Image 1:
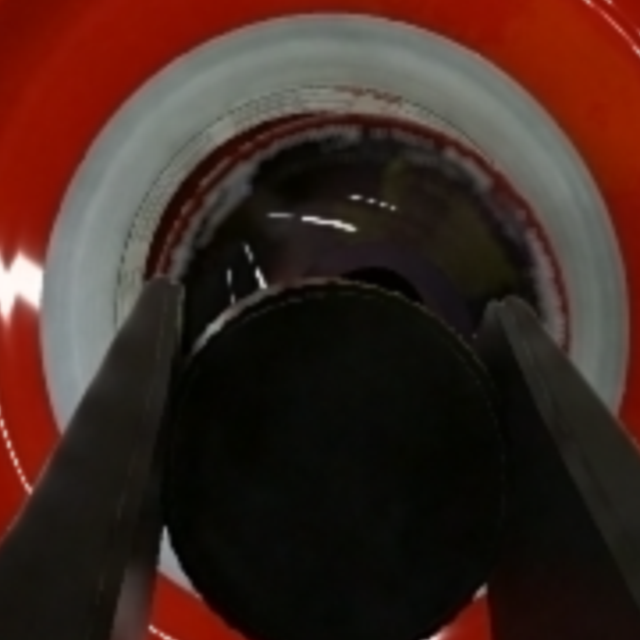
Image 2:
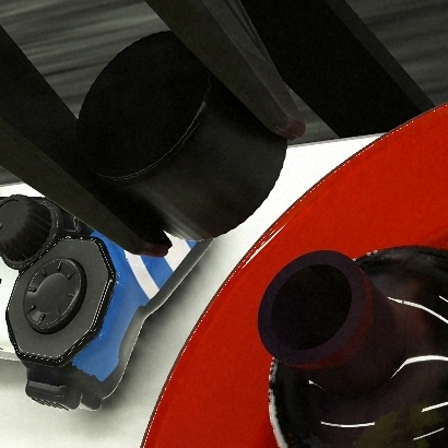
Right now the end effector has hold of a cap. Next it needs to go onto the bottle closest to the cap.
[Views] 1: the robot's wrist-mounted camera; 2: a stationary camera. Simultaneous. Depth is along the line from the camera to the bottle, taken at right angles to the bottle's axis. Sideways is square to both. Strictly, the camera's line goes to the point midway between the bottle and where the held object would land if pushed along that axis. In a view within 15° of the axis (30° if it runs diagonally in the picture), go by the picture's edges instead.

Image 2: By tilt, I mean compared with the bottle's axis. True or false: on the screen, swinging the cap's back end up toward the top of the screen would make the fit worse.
False
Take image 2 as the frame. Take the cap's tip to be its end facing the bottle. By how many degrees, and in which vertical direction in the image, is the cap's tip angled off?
3° up
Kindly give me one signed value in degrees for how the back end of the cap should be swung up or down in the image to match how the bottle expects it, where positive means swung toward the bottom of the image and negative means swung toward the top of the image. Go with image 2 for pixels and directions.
-3°
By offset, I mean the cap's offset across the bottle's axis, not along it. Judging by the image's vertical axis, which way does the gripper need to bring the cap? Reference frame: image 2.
Down
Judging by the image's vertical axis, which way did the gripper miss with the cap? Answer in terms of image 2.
Up
